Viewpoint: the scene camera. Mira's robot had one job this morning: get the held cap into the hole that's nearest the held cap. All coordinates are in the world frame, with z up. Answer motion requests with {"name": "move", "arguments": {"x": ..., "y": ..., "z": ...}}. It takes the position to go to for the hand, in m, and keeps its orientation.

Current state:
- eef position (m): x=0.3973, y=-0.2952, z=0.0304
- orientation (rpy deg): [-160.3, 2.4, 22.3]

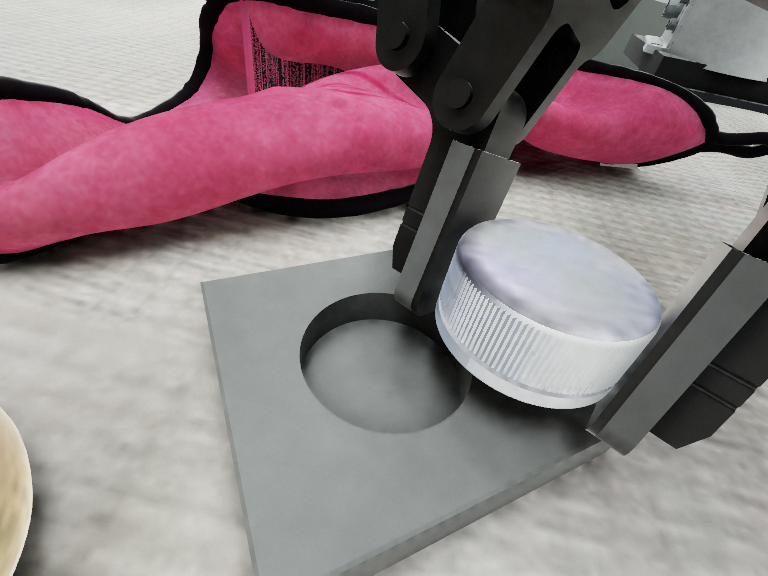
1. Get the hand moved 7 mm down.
{"name": "move", "arguments": {"x": 0.3973, "y": -0.2952, "z": 0.0234}}
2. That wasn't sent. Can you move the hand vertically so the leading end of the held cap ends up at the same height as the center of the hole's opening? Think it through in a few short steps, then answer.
Now at x=0.3973, y=-0.2952, z=0.0304
Move by x=0.0000, y=0.0000, z=-0.0120
x: 0.3973 + 0.0000 = 0.3973
y: -0.2952 + 0.0000 = -0.2952
z: 0.0304 - 0.0120 = 0.0184
Final answer: {"name": "move", "arguments": {"x": 0.3973, "y": -0.2952, "z": 0.0184}}
